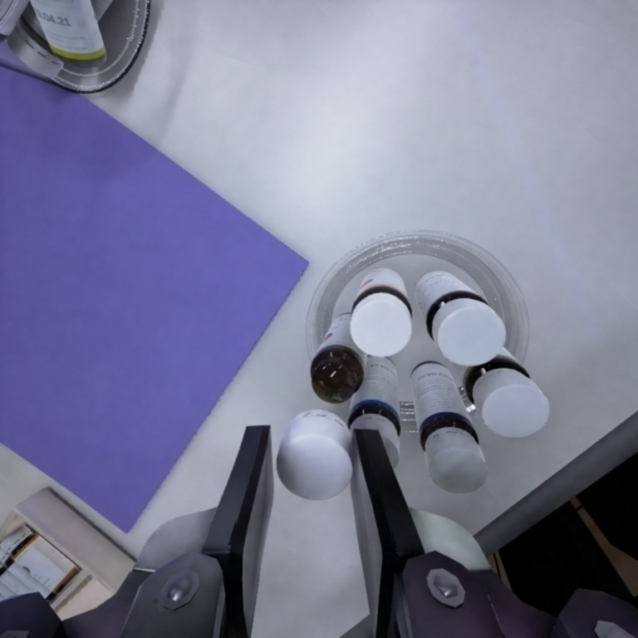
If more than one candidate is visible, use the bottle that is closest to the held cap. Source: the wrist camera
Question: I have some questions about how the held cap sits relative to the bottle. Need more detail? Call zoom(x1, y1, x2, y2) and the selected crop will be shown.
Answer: zoom(210, 290, 410, 490)
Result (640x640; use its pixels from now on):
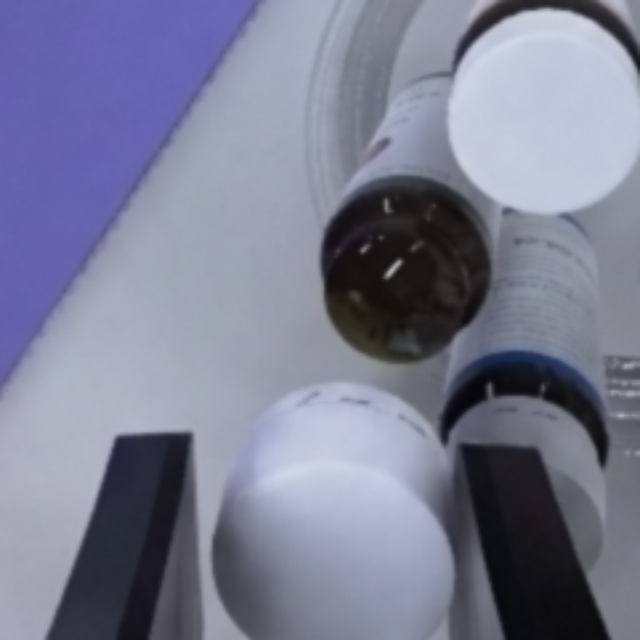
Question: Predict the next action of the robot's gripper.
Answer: Tilt the held cap's tail end 7° left and 5° farther from the camera, pivoting on its leading end. Move the held cap 0.7 mm left and 1.8 mm closer to the camera. Then slide it straight on.
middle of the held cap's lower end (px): [344, 474]
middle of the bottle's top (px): [393, 301]
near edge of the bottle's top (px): [412, 240]
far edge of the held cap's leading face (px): [317, 559]
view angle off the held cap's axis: 36°
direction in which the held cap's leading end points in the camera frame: [0.07, -0.25, 0.97]
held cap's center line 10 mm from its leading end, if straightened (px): [320, 548]
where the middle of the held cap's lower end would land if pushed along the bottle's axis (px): [394, 315]
